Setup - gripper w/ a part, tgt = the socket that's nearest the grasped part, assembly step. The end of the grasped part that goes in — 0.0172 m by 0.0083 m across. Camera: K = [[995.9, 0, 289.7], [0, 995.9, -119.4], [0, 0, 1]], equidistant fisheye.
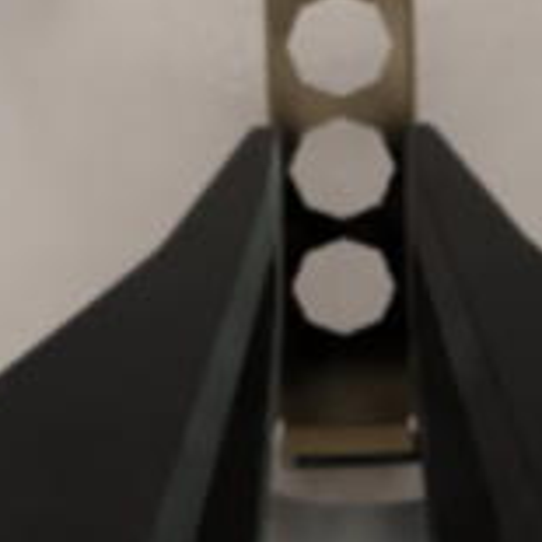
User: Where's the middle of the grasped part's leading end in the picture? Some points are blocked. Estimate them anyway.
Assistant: (347,438)
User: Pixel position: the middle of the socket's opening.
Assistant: (370,448)
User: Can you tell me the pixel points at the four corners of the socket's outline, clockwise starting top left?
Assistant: (291,436), (444,428), (456,459), (288,467)
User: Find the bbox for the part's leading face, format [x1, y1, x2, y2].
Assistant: [276, 422, 417, 455]
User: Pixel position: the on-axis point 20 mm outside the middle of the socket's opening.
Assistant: (366,301)
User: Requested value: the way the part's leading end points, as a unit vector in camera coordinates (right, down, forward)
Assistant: [0.03, 1.00, -0.07]
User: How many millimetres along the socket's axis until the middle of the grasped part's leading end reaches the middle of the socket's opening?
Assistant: 3.1 mm
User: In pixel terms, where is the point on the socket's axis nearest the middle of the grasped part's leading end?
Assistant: (369,426)
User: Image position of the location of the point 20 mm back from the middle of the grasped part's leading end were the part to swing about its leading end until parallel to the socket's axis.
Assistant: (342,285)
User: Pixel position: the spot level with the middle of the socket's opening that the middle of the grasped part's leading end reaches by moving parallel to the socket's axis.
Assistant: (347,461)
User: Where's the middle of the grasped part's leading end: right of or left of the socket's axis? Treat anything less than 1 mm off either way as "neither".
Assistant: Left
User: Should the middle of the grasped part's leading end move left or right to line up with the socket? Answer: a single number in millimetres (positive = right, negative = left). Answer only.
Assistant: 2.9
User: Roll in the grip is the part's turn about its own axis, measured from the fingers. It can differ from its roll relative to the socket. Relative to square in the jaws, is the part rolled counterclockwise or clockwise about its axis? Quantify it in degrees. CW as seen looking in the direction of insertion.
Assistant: Counterclockwise, 1 degree
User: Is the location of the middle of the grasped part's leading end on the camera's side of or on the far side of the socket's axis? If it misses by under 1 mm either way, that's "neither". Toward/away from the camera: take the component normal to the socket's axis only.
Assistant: Camera's side
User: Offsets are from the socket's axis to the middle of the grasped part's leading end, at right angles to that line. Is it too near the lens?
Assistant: Yes
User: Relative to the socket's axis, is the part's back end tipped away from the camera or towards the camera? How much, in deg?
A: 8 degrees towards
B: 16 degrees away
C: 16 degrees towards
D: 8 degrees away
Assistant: A
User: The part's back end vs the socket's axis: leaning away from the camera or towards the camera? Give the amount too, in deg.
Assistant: Towards, 8 degrees
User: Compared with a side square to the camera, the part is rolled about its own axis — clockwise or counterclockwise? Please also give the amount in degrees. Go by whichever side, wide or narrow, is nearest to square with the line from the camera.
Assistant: Counterclockwise, 1 degree
